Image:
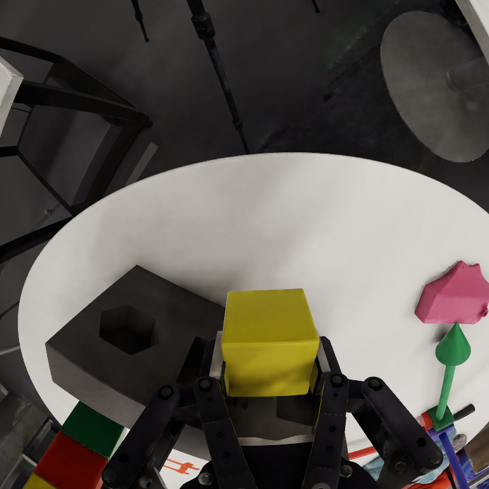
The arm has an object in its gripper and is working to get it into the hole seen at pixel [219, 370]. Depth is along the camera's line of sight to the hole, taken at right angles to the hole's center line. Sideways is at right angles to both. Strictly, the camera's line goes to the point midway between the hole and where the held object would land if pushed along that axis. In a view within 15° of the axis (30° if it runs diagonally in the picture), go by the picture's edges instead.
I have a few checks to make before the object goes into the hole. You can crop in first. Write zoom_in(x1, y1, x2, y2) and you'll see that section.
zoom_in(90, 219, 360, 489)
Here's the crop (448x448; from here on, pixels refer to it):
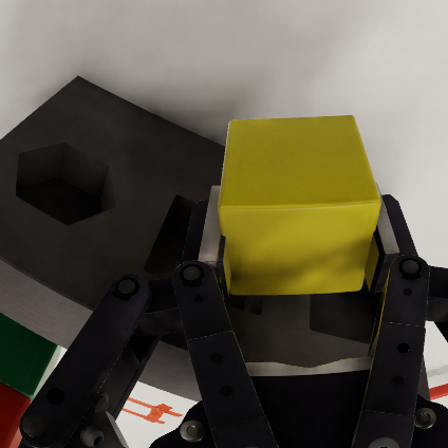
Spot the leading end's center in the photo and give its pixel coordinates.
[293, 247]
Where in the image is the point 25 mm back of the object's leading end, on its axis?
[294, 206]
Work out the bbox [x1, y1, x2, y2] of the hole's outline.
[141, 192, 272, 316]
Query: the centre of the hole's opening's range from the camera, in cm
19.0 cm
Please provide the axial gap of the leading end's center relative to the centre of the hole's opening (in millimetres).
22
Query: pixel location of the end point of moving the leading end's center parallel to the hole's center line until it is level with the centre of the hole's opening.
[271, 276]
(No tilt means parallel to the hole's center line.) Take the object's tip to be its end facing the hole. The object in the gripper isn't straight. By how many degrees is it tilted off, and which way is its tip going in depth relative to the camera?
12.9°, tip away from the camera
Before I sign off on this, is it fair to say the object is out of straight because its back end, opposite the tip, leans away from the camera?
No
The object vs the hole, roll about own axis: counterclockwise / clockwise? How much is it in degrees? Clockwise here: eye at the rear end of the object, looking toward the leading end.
6.2° counterclockwise
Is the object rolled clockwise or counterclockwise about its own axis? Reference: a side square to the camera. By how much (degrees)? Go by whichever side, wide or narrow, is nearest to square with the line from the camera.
3.7° counterclockwise
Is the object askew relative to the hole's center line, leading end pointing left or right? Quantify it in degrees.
22.4° right
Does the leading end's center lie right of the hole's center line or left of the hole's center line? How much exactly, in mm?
27 mm right
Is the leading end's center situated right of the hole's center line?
Yes
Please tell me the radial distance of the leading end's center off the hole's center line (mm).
28
